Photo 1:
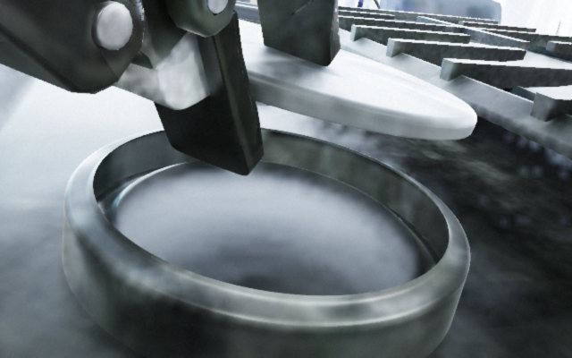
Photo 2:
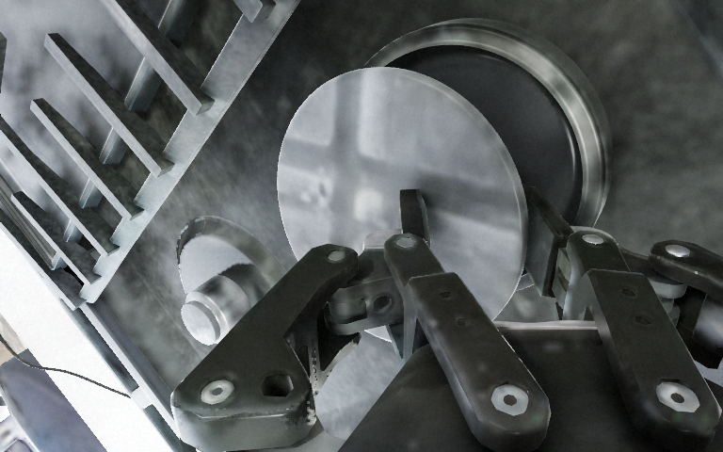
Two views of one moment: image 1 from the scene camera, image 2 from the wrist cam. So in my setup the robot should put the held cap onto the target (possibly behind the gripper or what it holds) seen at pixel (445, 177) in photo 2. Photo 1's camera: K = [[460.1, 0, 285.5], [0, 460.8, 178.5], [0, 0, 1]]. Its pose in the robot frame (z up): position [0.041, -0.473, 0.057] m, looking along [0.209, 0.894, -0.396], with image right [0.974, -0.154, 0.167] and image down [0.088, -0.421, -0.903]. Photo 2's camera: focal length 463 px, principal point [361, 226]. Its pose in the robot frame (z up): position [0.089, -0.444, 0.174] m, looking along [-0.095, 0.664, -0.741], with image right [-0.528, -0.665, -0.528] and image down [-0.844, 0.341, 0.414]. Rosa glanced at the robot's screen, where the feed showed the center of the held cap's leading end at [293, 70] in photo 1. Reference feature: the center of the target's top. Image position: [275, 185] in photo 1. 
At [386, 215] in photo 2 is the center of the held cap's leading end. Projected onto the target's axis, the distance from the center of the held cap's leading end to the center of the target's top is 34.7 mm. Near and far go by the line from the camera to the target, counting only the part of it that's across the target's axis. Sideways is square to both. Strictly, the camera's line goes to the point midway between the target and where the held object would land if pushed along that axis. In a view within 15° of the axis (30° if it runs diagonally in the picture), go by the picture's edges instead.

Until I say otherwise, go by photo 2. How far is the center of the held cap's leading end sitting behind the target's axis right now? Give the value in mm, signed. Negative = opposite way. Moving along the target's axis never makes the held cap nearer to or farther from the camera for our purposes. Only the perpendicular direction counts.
10.7
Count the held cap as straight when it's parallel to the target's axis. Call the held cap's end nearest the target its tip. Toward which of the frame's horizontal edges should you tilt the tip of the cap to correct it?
Toward the top edge
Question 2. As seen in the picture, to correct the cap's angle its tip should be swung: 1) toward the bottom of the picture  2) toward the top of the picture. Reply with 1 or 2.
2
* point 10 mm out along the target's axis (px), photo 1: [280, 156]
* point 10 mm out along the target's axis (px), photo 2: [436, 185]
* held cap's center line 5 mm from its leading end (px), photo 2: [379, 219]
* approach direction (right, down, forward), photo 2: [0.53, -0.41, 0.74]
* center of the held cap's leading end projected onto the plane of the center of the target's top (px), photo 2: [424, 184]
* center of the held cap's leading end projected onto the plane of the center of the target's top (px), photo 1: [276, 172]
